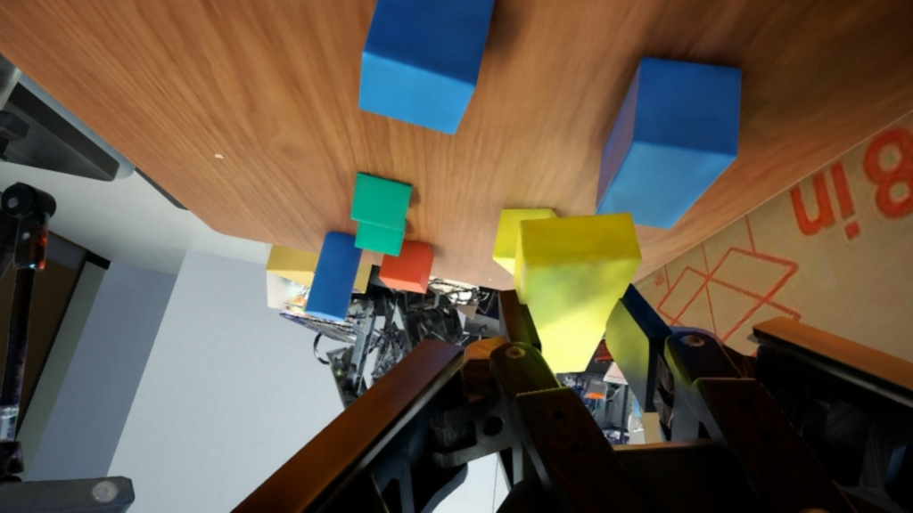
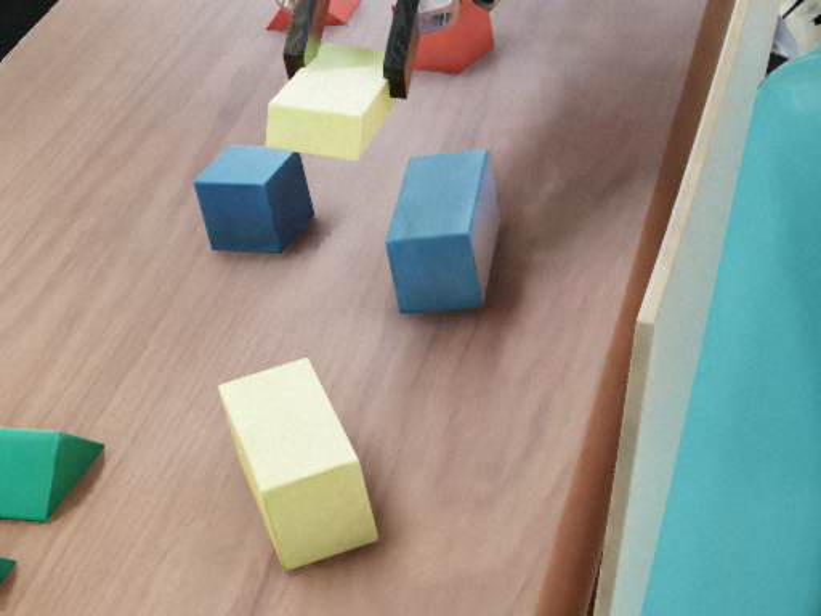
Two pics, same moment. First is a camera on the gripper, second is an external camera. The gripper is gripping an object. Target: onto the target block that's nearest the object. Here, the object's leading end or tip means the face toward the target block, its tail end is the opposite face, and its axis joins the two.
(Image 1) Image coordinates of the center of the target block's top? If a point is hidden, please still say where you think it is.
(653, 193)
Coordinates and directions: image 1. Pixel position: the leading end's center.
(555, 290)
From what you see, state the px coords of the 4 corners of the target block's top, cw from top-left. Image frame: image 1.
(631, 141), (740, 157), (669, 230), (592, 218)
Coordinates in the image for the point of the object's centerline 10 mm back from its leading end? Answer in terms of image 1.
(560, 318)
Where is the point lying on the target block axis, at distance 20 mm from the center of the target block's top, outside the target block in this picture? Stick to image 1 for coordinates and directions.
(647, 250)
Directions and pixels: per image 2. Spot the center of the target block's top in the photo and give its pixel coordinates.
(437, 192)
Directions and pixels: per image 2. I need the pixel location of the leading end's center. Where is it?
(338, 119)
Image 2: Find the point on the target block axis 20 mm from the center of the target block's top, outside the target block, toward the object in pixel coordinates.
(427, 140)
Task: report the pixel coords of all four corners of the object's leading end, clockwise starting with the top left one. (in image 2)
(320, 82), (402, 94), (358, 162), (264, 148)
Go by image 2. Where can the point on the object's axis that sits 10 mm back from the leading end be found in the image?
(340, 90)
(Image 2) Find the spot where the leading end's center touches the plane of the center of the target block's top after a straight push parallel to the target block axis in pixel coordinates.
(359, 213)
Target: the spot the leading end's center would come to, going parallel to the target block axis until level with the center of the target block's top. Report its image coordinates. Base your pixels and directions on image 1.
(570, 192)
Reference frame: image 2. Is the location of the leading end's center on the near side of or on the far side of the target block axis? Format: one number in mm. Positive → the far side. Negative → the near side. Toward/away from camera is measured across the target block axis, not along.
-2.9
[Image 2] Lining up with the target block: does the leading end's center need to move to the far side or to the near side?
far side
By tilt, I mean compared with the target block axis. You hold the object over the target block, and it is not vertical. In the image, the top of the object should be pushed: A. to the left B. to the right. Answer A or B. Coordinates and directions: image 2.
A
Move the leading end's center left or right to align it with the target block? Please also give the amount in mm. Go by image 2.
right, 27.5 mm
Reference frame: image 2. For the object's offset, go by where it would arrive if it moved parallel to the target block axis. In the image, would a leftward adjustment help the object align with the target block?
No
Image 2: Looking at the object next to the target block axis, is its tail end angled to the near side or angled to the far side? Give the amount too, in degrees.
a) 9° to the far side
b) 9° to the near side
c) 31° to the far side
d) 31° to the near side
a
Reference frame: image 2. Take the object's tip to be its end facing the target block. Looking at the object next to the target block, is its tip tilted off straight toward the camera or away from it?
Its tip is tilted off toward the camera.
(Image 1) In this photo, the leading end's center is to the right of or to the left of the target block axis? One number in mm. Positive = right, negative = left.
-27.1
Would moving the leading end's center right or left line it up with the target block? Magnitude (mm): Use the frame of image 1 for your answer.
right, 27.1 mm
